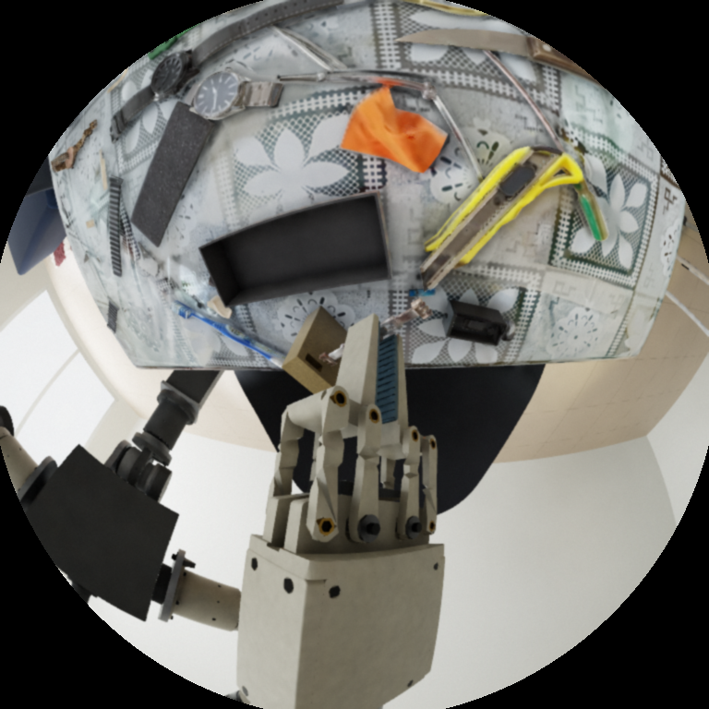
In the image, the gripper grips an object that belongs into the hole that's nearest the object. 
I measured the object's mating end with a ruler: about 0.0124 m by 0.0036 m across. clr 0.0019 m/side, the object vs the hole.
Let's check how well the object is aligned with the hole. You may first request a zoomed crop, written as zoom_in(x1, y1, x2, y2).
zoom_in(260, 320, 360, 420)
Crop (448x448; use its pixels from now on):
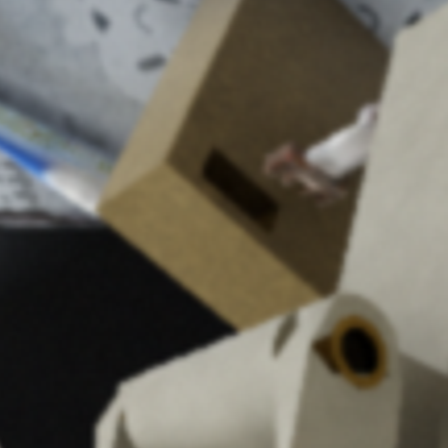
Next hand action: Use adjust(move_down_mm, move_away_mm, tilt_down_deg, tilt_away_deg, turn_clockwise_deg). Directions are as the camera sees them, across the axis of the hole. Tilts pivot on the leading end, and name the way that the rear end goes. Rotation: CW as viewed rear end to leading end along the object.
adjust(-3.1, 1.9, -1, 5, 13)
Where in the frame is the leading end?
(293, 182)
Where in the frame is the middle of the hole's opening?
(241, 190)
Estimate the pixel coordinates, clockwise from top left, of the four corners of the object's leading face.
(265, 155), (323, 190), (321, 207), (262, 173)
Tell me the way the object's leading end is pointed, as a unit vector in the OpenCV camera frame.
[-0.73, 0.37, 0.58]
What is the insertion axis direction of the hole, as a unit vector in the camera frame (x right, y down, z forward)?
[-0.75, 0.42, 0.50]
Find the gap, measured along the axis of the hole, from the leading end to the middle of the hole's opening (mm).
12
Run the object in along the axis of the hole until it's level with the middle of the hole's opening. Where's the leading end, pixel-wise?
(245, 210)
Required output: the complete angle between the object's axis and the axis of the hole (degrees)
5
